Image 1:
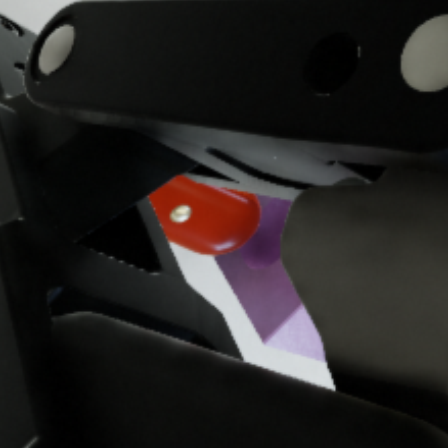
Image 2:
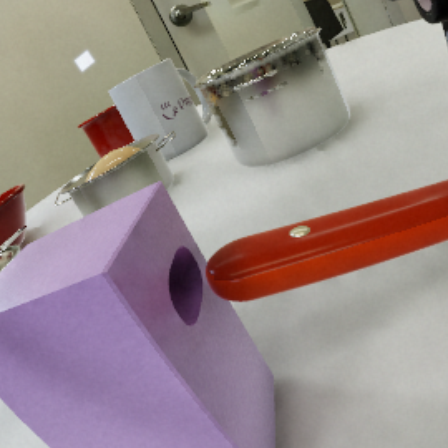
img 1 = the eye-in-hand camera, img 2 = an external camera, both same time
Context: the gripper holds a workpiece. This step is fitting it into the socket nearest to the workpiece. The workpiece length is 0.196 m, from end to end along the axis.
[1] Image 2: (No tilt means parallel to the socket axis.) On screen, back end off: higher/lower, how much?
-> Lower, 7°
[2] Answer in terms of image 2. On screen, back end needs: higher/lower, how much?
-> Higher, 7°
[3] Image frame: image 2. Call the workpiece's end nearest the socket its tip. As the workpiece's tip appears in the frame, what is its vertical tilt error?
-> Tip tilted up
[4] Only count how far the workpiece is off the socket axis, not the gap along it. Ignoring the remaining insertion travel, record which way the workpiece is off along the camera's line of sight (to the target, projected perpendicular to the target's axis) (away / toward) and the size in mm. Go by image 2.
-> Away, 5.1 mm
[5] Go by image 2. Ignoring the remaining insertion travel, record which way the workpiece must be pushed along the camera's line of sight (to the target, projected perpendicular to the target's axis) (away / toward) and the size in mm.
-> Toward, 5.1 mm
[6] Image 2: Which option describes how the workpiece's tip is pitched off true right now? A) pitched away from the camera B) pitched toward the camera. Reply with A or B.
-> B
